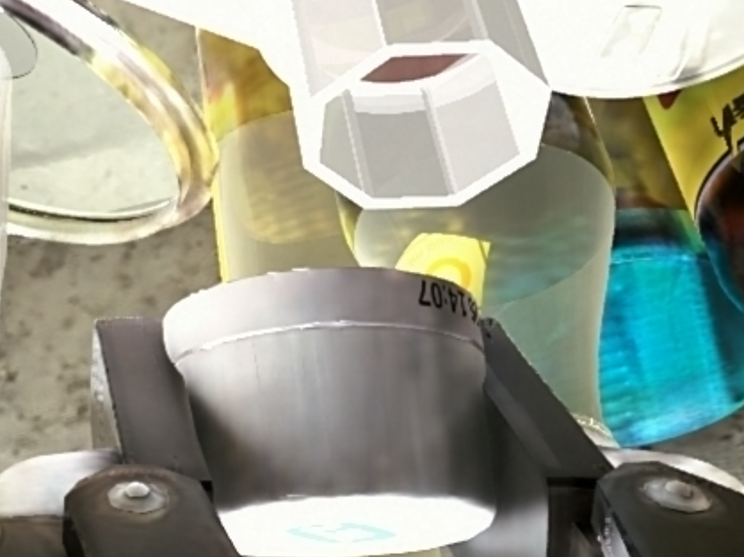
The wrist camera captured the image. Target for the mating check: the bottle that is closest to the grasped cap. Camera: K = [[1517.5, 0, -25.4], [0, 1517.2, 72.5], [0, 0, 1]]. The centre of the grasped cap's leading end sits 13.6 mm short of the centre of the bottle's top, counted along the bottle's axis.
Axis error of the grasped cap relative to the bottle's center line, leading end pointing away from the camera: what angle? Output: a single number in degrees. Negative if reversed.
-21

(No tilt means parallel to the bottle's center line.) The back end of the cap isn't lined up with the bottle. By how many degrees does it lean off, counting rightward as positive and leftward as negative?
-5°

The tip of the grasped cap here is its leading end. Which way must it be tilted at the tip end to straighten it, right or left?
left

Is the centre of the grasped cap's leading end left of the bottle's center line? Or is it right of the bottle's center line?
left

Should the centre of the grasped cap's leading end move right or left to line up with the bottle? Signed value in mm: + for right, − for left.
14.4

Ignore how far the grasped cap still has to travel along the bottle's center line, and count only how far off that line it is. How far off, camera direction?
9.5 mm too far from the camera.

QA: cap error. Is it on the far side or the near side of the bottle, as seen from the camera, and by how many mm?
Far side, 9.5 mm
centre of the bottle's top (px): x=424, y=129
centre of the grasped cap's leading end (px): x=316, y=313
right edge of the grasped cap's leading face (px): x=477, y=298
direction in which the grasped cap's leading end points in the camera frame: [-0.01, -0.90, 0.43]
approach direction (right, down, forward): [0.03, -0.68, 0.73]
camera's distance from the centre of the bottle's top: 16.3 cm
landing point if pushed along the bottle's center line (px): x=299, y=214
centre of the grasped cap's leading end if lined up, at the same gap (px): x=450, y=229
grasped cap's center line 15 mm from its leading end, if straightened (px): x=338, y=438
